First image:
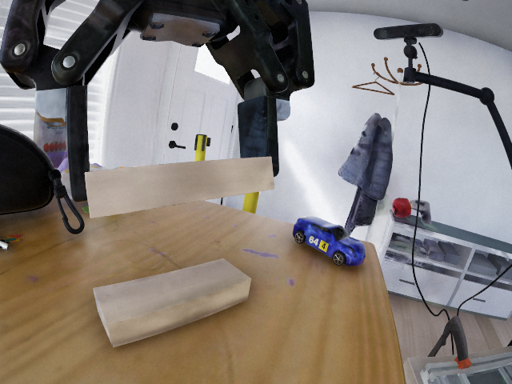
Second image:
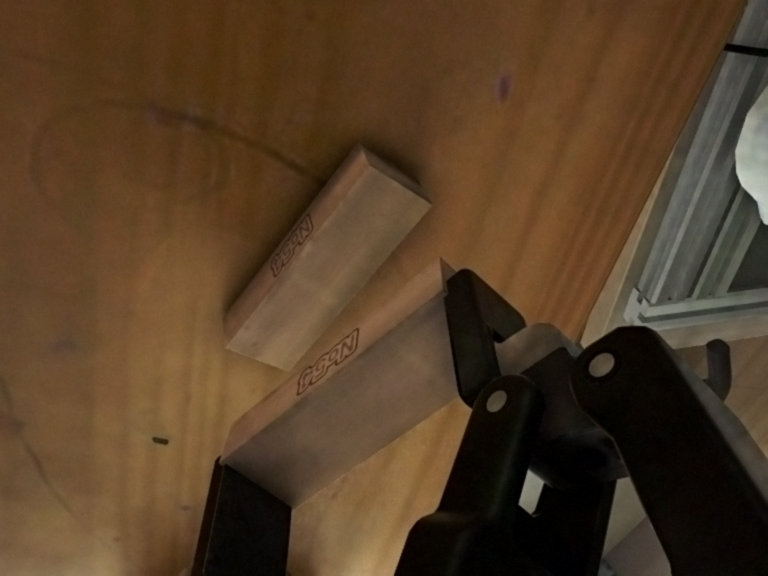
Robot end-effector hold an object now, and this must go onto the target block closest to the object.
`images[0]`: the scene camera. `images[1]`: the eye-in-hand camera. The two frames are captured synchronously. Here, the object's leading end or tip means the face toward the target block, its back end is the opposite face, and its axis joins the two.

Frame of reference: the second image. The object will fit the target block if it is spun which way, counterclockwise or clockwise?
counterclockwise
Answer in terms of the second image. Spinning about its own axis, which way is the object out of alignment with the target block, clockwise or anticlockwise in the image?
It's out clockwise.
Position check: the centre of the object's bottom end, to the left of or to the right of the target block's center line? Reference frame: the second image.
Right
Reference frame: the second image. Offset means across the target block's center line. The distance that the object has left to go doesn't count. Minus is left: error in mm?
2 mm
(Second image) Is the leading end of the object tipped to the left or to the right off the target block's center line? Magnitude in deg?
Right, 14 degrees
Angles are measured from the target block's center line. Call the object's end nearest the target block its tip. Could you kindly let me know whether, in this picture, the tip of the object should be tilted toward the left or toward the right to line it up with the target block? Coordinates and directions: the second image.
The tip should be tilted toward the left.
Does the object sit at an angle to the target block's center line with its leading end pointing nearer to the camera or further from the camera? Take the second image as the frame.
Further
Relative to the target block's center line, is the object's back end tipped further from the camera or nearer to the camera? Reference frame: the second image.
Nearer
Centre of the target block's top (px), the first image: [176, 285]
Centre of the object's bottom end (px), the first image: [184, 200]
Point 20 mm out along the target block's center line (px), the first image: [176, 249]
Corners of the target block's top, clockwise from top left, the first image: [92, 287], [223, 257], [252, 278], [106, 324]
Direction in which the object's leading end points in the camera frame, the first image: [0.10, 0.99, 0.08]
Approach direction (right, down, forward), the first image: [-0.16, 0.96, 0.23]
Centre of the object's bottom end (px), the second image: [361, 375]
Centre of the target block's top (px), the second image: [325, 278]
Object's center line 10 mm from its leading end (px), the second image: [358, 401]
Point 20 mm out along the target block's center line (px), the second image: [337, 321]
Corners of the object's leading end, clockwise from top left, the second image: [231, 423], [440, 255], [507, 321], [298, 470]
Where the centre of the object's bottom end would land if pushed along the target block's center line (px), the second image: [331, 277]
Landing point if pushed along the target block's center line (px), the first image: [180, 286]
